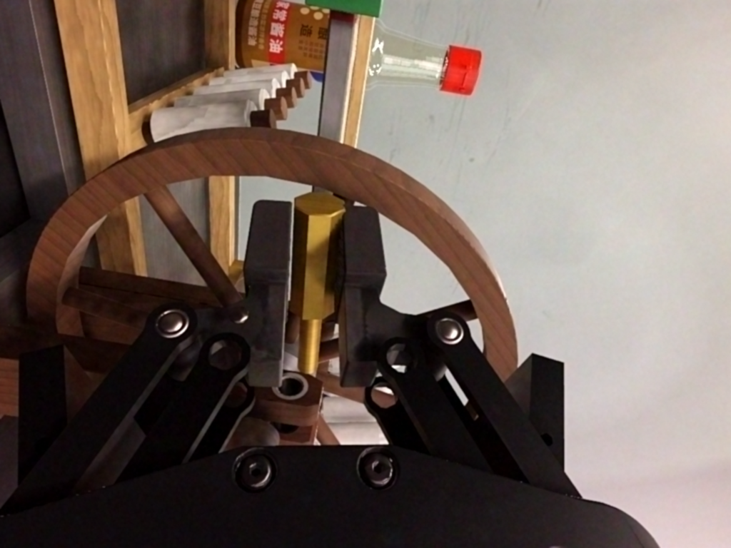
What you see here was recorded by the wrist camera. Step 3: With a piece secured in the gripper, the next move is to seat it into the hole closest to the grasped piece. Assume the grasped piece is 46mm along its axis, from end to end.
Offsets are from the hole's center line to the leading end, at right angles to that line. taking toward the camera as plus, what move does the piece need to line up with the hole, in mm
+2 mm

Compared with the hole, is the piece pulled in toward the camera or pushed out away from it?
Pushed out

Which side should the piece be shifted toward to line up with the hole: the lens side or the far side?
the lens side

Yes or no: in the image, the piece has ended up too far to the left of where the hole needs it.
No

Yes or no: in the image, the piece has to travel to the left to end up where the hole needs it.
Yes

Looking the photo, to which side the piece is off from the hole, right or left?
Right
